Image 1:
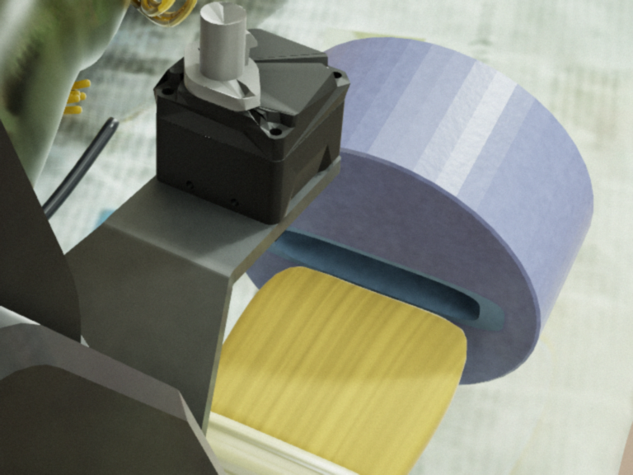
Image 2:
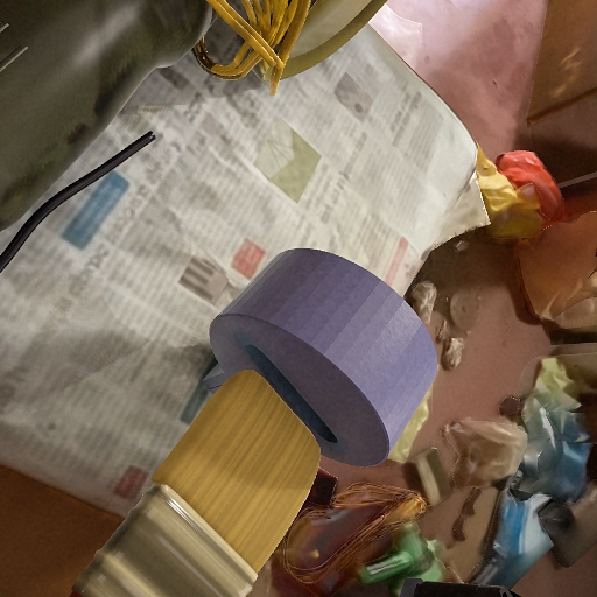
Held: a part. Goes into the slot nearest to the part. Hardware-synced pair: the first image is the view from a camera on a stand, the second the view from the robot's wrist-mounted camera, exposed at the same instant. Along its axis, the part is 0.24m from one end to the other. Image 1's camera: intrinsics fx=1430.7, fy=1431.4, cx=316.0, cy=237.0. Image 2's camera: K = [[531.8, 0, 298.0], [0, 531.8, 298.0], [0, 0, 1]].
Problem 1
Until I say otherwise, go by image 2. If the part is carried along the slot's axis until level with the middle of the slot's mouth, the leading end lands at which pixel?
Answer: (292, 401)
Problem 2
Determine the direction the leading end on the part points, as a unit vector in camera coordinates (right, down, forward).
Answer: [0.50, -0.62, 0.61]
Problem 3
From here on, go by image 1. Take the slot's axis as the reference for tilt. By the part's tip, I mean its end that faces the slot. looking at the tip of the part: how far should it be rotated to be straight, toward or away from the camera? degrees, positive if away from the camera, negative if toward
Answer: -7°
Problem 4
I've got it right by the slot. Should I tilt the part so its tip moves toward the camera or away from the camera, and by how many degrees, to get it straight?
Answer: Tip toward the camera, 7°
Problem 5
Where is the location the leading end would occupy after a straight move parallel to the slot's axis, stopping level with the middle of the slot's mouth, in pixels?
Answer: (387, 287)
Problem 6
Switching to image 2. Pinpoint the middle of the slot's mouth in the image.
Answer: (292, 395)
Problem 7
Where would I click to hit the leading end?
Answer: (288, 406)
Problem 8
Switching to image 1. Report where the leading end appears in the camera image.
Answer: (382, 296)
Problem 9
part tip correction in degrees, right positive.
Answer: -3
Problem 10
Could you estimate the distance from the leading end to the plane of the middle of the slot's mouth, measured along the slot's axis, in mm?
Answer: 3.2 mm
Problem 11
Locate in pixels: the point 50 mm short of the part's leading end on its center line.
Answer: (298, 427)
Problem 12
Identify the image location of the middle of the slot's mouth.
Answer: (374, 274)
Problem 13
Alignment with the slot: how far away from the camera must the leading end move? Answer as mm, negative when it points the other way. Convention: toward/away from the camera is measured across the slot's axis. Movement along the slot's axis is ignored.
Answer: -2.6
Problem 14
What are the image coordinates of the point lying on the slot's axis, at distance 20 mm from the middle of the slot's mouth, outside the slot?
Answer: (343, 329)
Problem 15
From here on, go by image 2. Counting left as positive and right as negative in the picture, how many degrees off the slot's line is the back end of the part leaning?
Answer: -2°
